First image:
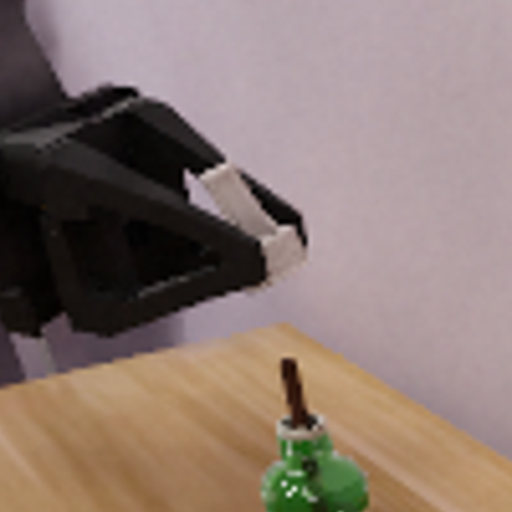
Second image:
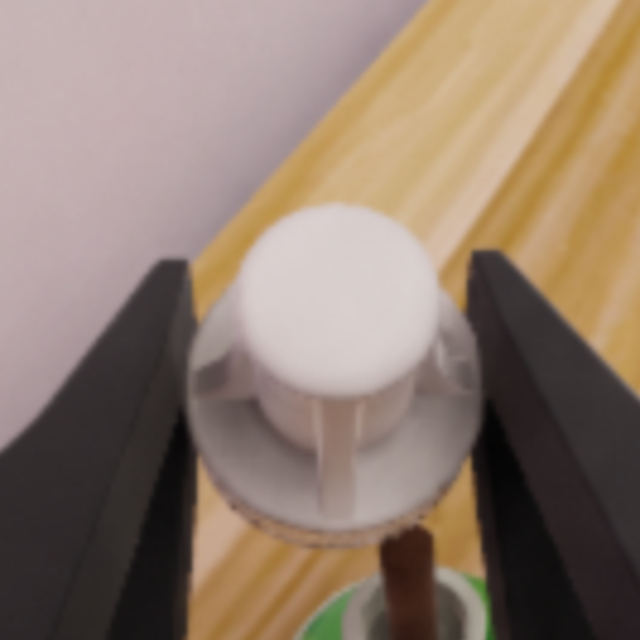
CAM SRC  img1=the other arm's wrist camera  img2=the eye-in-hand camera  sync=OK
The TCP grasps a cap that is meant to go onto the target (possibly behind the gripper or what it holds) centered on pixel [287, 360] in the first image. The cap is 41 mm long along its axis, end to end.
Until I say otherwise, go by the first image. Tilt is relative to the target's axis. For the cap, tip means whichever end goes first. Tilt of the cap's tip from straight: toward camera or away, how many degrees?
Toward, 9°
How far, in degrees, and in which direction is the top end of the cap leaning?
21° to the left
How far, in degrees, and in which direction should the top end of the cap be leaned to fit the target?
21° to the right
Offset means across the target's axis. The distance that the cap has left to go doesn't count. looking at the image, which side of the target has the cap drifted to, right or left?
right
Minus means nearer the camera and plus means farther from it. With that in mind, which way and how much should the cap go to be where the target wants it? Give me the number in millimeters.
-5 mm
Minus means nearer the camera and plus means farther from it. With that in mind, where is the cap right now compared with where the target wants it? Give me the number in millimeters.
+5 mm
